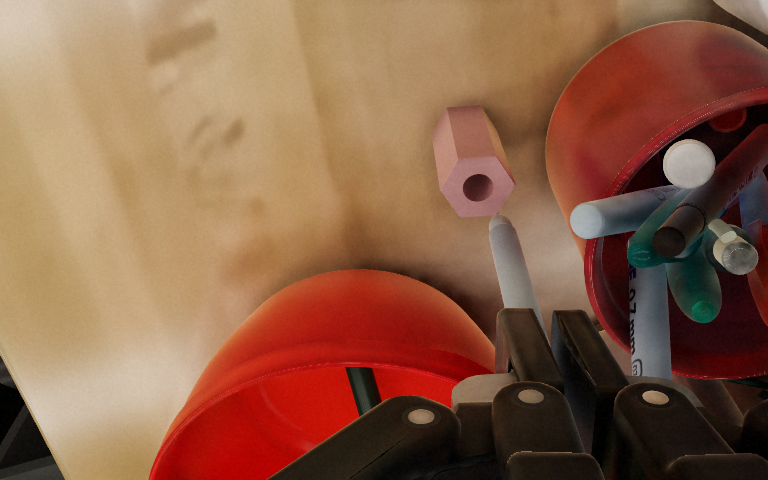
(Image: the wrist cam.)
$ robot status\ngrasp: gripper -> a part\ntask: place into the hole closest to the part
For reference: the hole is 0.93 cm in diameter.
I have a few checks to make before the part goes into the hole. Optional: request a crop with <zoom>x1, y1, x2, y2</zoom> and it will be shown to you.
<zoom>410, 160, 530, 280</zoom>
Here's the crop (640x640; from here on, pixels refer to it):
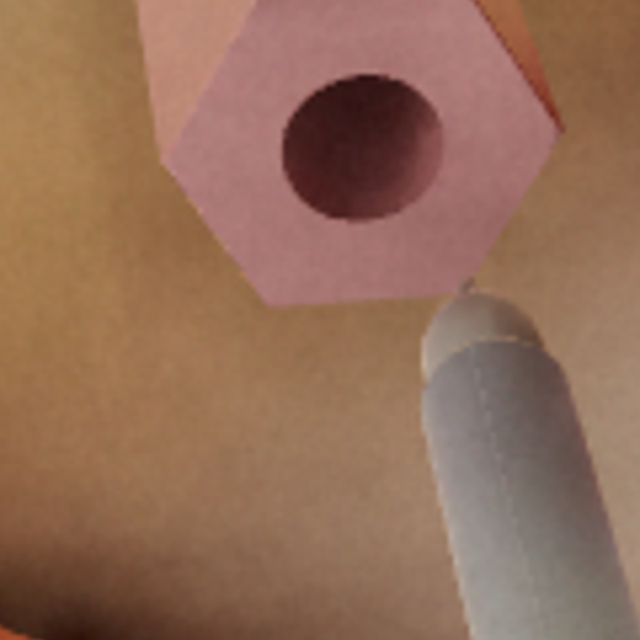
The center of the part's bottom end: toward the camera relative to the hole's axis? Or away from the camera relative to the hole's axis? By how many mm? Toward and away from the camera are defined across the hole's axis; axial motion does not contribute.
8.0 mm away
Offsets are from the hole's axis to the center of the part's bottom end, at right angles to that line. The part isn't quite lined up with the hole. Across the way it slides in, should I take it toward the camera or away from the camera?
toward
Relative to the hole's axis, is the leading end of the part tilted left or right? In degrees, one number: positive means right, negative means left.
1
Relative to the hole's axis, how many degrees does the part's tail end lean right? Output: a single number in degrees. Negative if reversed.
-1
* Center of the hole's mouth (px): (362, 148)
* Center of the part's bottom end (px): (464, 281)
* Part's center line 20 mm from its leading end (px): (510, 459)
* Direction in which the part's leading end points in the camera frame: [0.01, -0.50, 0.87]
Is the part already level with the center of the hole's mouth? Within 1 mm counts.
No
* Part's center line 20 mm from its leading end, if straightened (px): (514, 459)
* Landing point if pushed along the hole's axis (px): (455, 251)
